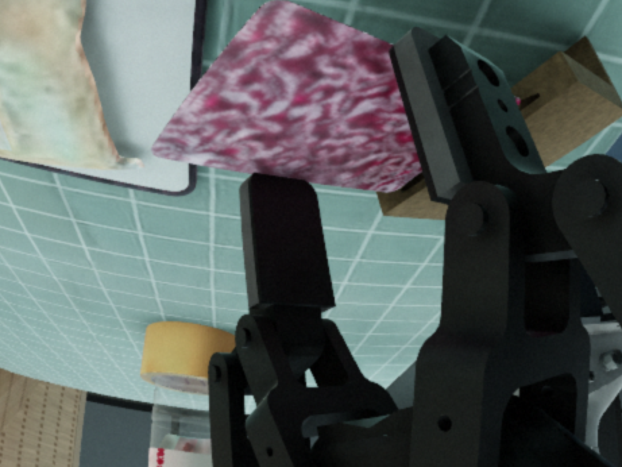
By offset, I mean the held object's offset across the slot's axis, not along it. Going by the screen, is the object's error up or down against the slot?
The error is down on the screen.

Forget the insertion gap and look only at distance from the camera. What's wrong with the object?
Too close to the camera.

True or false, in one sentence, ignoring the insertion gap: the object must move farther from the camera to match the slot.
True, it must move farther from the camera.

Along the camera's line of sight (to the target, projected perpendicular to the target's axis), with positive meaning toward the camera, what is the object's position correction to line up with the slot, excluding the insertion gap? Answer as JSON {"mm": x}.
{"mm": -2.0}
